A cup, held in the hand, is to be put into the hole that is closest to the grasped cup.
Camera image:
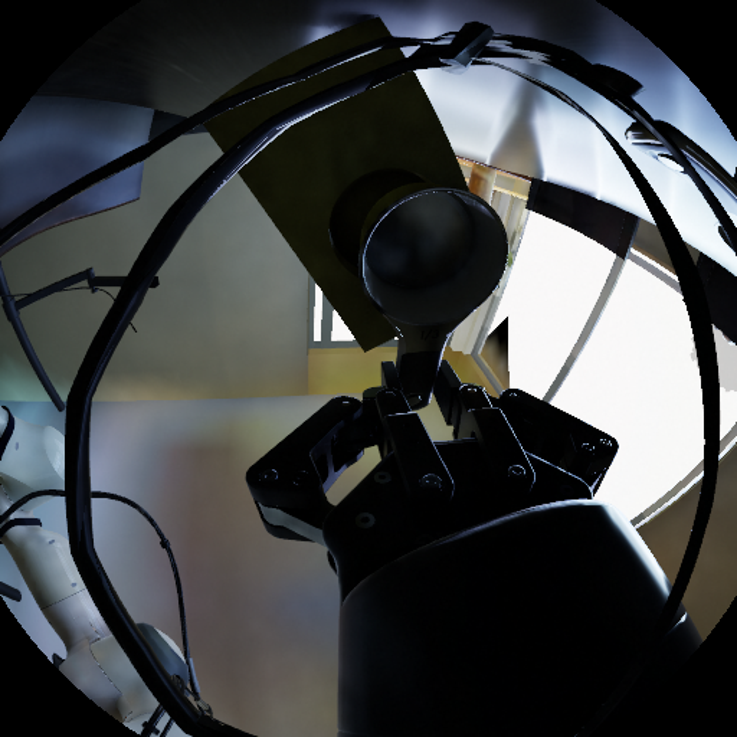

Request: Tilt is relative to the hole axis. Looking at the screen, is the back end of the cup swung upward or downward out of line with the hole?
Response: downward
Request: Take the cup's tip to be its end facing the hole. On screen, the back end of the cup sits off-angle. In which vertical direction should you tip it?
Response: Up
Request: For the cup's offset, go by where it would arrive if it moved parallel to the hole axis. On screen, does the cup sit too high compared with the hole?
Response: No
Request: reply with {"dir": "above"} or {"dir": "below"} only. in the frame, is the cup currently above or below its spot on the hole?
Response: {"dir": "below"}
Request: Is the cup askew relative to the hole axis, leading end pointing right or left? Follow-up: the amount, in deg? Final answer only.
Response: 0°
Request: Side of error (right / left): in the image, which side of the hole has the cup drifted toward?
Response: Right
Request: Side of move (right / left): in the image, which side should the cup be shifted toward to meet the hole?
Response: Left
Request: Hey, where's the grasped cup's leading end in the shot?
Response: (420, 239)
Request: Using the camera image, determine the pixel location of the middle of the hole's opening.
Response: (393, 229)
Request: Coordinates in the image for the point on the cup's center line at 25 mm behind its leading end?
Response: (436, 262)
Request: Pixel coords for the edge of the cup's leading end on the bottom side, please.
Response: (414, 289)
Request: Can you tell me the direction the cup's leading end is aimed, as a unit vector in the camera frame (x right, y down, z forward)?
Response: [-0.13, -0.72, 0.69]
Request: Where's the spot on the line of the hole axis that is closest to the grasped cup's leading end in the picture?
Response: (398, 235)
